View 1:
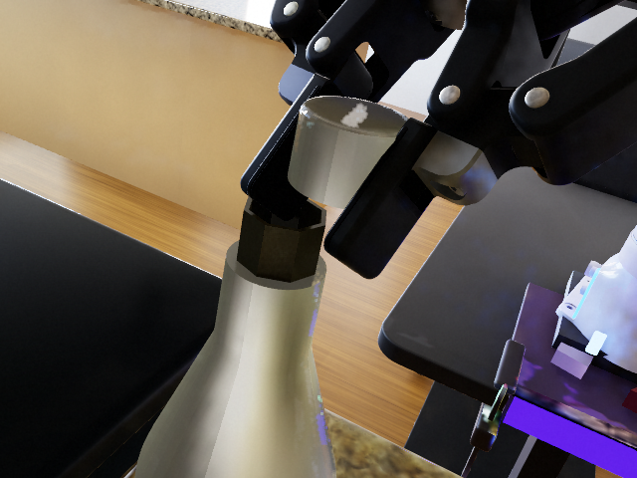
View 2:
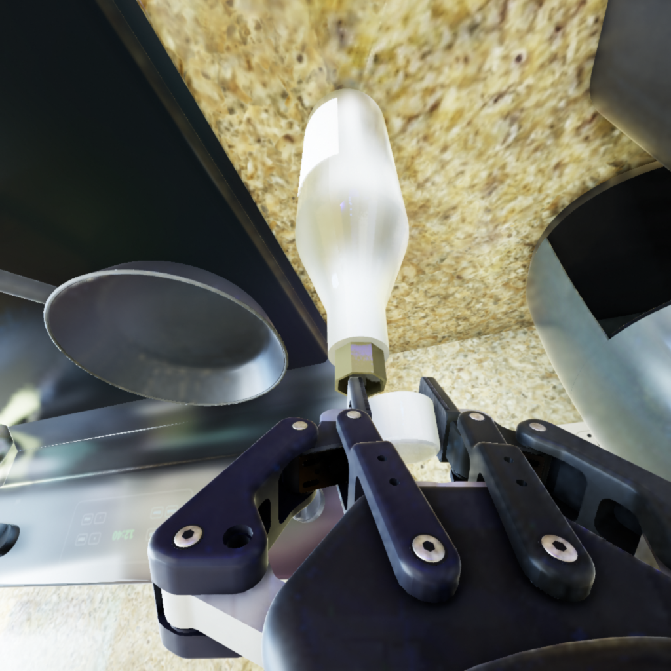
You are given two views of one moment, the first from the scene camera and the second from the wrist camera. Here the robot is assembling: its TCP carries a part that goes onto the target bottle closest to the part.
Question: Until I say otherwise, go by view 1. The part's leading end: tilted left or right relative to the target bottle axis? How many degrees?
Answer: 0°
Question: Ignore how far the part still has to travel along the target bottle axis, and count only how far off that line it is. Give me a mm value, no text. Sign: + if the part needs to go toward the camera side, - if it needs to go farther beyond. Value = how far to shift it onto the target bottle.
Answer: -6.2
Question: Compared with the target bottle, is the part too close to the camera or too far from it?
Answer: Too close
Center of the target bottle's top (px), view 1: [286, 210]
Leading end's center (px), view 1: [344, 184]
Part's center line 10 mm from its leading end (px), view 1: [351, 149]
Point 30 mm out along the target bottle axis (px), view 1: [304, 109]
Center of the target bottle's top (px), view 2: [360, 385]
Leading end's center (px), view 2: [396, 408]
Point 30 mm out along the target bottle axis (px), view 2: [364, 449]
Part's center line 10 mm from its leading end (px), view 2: [399, 430]
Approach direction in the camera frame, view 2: [-0.01, -0.79, 0.62]
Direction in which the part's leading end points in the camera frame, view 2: [-0.01, -0.80, 0.61]
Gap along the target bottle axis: 13.9 mm
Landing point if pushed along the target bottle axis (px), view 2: [393, 380]
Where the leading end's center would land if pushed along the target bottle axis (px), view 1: [333, 229]
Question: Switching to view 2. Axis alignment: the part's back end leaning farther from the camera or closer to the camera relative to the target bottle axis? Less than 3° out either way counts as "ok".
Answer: ok
